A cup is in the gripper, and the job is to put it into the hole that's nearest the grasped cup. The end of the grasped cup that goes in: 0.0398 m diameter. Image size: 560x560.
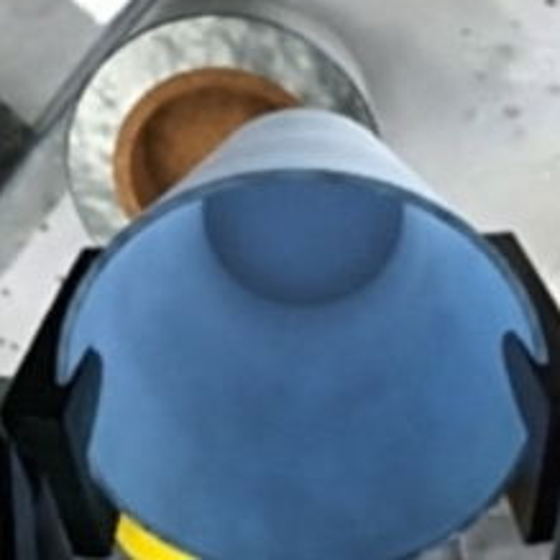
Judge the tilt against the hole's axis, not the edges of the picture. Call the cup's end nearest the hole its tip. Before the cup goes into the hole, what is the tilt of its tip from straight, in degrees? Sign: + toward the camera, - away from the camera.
-7.6°
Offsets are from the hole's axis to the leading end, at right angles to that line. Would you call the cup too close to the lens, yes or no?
Yes
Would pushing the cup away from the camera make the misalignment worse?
No
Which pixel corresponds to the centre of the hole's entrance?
(220,175)
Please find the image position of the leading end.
(303,210)
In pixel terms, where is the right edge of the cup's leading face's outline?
(404,227)
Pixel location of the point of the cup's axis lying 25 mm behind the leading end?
(302,259)
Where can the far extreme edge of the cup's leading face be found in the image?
(285,304)
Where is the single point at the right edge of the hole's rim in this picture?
(312,192)
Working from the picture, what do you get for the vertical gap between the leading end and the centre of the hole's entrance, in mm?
25.2
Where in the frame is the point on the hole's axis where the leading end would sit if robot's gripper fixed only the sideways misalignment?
(204,226)
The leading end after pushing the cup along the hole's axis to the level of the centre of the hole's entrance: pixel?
(304,161)
